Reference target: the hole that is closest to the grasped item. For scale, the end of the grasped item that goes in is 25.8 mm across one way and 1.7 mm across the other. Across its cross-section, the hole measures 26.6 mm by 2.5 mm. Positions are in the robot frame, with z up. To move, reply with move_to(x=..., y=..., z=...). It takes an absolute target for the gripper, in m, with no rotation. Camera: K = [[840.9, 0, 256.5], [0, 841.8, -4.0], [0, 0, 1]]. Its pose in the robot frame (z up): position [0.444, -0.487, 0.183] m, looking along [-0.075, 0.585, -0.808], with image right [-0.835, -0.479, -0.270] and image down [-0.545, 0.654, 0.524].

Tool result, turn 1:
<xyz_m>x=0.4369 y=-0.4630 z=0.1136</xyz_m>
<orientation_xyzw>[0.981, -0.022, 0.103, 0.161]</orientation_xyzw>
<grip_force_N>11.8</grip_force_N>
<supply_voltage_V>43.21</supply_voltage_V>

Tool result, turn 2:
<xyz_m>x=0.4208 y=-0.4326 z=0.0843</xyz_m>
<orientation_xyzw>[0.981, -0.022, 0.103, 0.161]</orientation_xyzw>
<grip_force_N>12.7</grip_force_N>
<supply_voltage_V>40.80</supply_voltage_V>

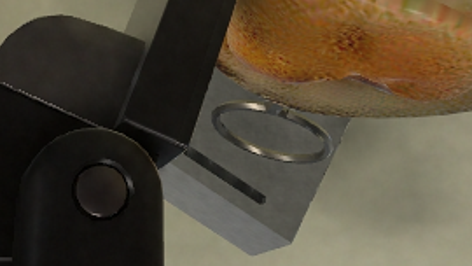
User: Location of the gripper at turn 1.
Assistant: x=0.4369 y=-0.4630 z=0.1136
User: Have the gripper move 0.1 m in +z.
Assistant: move_to(x=0.4208, y=-0.4326, z=0.1843)
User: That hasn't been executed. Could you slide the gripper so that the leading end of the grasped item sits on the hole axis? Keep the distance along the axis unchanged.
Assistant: move_to(x=0.4219, y=-0.4313, z=0.0874)
